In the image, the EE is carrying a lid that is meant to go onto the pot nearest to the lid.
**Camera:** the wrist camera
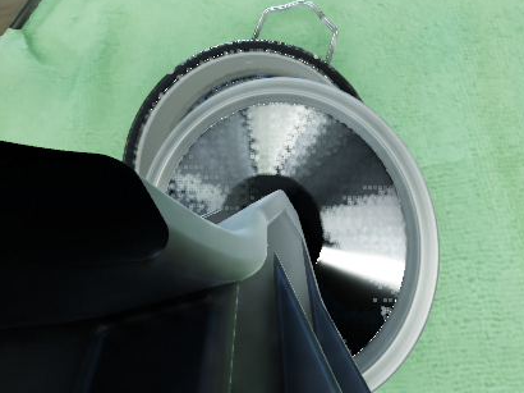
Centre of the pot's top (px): (246, 161)
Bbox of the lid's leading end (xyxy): [153, 97, 414, 388]
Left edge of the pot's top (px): (120, 162)
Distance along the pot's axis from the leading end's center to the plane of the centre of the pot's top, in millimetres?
Hard to tell when looking along the axis: roughly 7 to 23 mm. A look from the side would help.
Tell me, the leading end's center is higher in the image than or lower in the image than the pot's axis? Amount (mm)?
22.2 mm lower
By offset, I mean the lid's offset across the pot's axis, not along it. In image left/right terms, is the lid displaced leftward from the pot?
No
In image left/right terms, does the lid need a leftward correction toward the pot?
Yes
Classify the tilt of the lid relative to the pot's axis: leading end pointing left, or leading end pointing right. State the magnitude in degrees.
10 deg right
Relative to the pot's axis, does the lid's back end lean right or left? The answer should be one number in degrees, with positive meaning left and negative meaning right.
10
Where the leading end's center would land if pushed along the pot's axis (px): (278, 224)
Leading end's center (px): (272, 228)
